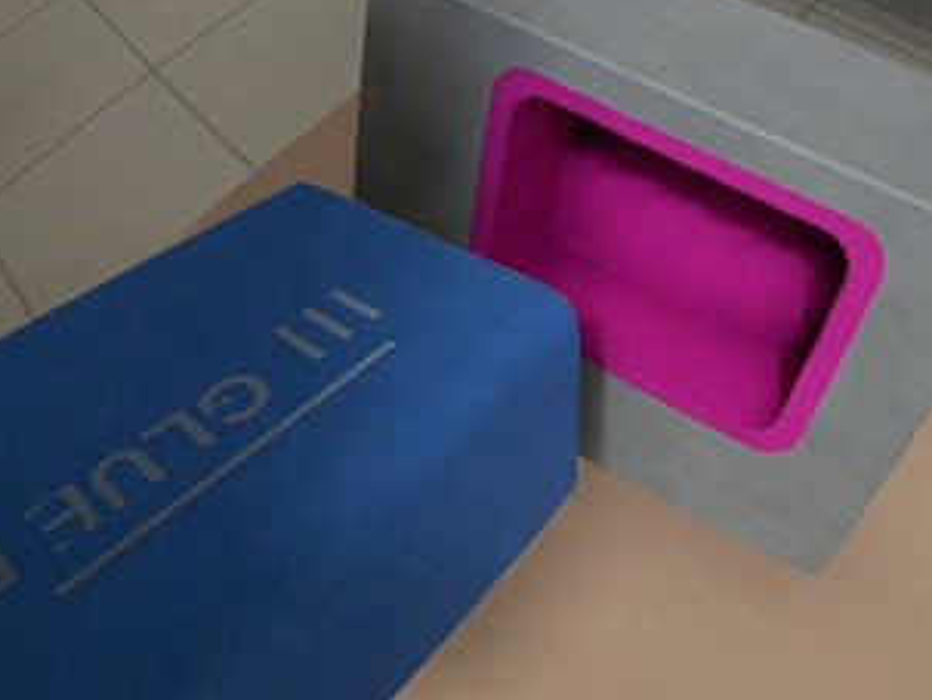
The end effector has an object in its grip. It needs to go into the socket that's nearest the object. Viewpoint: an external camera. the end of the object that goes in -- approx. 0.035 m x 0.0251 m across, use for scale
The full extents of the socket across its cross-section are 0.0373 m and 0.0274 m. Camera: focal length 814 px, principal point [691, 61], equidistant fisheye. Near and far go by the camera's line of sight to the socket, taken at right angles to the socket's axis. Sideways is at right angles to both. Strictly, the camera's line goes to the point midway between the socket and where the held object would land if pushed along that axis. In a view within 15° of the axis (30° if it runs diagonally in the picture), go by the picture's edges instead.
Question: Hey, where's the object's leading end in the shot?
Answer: [440, 326]

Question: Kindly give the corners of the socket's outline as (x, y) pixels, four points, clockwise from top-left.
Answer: [517, 83], [860, 245], [767, 440], [484, 285]

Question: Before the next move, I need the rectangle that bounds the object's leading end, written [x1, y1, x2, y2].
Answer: [313, 173, 588, 474]

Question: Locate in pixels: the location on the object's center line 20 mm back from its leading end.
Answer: [293, 441]

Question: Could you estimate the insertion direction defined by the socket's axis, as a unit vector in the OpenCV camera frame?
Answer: [0.41, -0.26, 0.87]

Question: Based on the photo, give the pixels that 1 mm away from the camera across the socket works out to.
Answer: 7.4

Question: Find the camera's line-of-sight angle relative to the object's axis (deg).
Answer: 55

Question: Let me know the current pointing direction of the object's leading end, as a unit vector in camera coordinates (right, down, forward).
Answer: [0.41, -0.27, 0.87]

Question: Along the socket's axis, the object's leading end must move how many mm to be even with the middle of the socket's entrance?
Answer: 15 mm

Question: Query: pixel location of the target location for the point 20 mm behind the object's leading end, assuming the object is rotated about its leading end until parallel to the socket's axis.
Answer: [293, 439]

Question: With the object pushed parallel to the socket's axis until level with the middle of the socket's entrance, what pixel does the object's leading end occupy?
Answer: [529, 257]

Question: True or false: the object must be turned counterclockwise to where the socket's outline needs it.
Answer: False

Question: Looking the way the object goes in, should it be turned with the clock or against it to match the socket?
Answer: With it

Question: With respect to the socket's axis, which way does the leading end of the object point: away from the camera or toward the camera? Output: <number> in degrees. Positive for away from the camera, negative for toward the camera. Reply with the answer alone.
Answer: -1

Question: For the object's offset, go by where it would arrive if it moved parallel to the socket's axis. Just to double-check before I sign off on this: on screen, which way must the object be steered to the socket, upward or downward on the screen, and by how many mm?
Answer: Downward, 9 mm

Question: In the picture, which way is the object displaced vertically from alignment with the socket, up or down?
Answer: Up

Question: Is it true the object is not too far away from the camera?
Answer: No

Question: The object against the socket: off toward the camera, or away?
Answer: away
